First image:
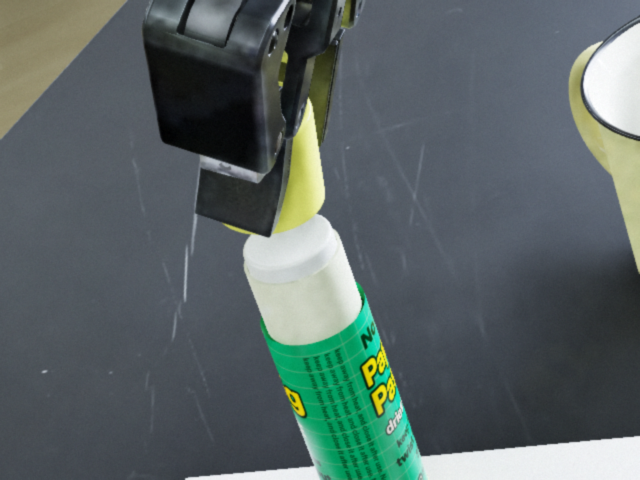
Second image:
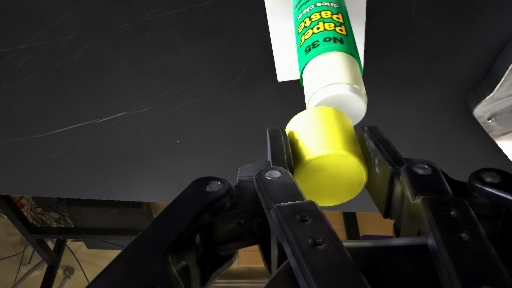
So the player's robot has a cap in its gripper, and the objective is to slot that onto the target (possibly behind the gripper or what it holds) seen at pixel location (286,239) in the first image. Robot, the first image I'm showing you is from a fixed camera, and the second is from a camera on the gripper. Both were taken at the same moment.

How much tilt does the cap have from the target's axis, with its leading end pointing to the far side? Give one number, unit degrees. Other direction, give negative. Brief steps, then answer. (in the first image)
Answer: If it were straight, the cap would be seen about 58° from end-on
It's seen about 52° from end-on
Its back end leans 58 - 52 = 6° to the near side, so its leading end points to the far side
=> 6

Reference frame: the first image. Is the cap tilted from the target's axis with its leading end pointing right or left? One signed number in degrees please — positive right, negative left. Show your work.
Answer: Leading end at [269, 199]
10 mm back along its center line: [264, 169]
If it were straight, that would be at [258, 169]
The difference has a component of 5.6 px right
At about 3.77 px/mm, that's 5.6 / 3.77 = 1.5 mm
Its back end leans asin(1.5 / 10) = 9° that way, so its leading end points left
=> -9

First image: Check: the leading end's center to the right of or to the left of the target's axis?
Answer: left

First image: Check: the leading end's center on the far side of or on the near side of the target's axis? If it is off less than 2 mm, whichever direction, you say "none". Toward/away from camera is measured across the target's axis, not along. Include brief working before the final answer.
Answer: The first image: leading end at [269, 199], target at [286, 239]
The second image: leading end at [318, 134], target at [338, 113]
Let g be the gap along the axis, d the offset away from the first image's camera, and s the offset to the right in the first image
s ≈ -0.7 mm
In the first image it looks 11.7 mm out along the axis: 0.84 g + 0.55 d = 11.7
In the second image it looks -10.0 mm across the axis (right is positive): -0.96 d - 0.28 s = -10.0
Solving: g = 7.0 mm, d = 10.6 mm
=> far side
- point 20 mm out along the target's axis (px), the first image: [264, 178]
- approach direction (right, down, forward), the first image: [0.28, 0.79, 0.55]
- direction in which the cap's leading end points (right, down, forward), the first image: [0.11, 0.76, 0.64]
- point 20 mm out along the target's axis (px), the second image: [344, 148]
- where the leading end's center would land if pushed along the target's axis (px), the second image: [317, 123]
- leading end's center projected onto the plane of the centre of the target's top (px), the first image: [276, 219]

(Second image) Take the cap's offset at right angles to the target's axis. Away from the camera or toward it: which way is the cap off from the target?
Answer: away

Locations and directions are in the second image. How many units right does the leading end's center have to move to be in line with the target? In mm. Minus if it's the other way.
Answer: 9.8

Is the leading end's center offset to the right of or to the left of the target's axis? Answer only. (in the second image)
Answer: left
